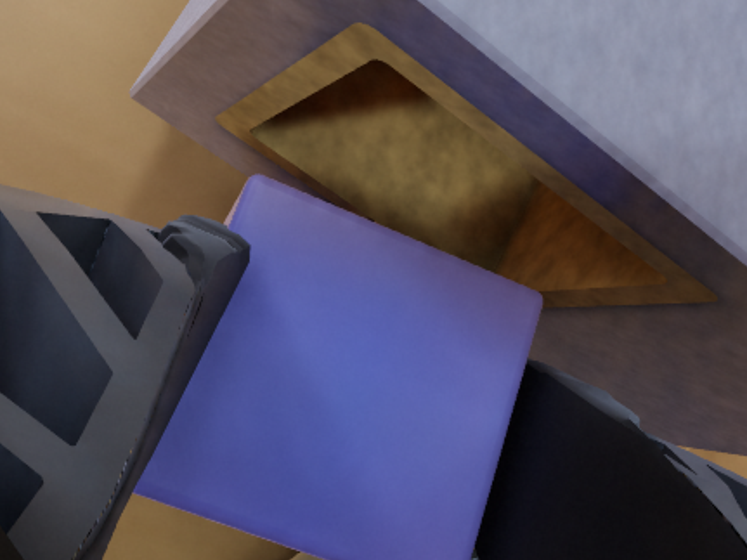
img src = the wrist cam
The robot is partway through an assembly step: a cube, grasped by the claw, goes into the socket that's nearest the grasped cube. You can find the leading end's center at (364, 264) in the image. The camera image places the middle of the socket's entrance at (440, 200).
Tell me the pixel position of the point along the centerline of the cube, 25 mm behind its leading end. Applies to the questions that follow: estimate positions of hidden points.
(280, 500)
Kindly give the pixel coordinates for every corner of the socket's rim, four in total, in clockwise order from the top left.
(246, 131), (377, 56), (673, 283), (481, 294)
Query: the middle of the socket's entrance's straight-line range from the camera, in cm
8.9 cm
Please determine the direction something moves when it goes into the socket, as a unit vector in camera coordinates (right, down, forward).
[0.45, -0.84, 0.31]
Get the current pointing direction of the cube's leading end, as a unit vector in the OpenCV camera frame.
[0.31, -0.89, 0.32]
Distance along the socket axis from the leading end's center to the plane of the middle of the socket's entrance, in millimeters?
5 mm
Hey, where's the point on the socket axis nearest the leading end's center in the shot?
(416, 245)
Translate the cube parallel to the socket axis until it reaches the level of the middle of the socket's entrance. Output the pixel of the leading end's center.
(385, 224)
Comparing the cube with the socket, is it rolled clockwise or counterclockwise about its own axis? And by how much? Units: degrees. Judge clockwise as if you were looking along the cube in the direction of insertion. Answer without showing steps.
counterclockwise, 12 deg
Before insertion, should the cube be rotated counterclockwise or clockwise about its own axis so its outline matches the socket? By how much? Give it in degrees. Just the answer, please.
clockwise, 12 deg
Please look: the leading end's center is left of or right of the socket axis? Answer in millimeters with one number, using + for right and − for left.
-4
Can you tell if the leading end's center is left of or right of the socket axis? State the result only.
left
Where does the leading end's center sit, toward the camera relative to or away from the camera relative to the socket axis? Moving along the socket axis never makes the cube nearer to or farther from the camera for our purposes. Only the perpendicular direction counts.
away
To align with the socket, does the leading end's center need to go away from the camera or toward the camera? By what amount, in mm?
toward, 14 mm
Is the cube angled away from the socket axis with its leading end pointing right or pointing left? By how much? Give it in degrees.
left, 9 deg
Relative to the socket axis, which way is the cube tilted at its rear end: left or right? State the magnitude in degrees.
right, 9 deg
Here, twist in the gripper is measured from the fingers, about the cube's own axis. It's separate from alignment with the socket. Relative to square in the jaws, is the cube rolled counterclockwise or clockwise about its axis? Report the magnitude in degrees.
clockwise, 1 deg
